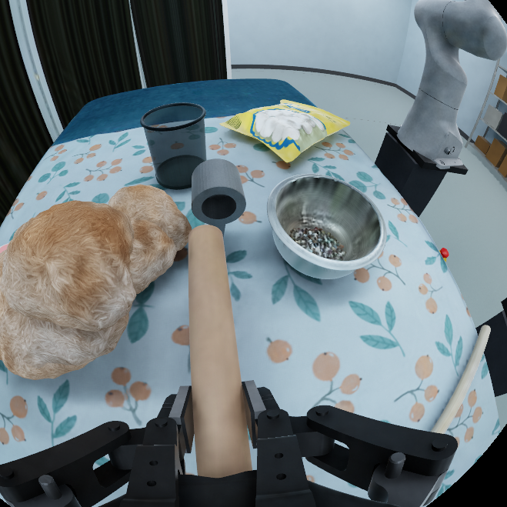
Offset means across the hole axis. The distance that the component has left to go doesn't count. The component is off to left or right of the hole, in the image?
Left

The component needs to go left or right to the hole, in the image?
Right

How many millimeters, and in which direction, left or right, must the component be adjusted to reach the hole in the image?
13.1 mm, right

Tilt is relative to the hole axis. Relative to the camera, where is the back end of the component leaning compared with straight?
Toward the camera

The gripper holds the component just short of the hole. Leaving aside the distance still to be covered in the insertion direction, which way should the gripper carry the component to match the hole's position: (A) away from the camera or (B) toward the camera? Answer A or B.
A

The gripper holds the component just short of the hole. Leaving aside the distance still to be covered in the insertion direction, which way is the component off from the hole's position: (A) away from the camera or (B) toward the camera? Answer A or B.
B
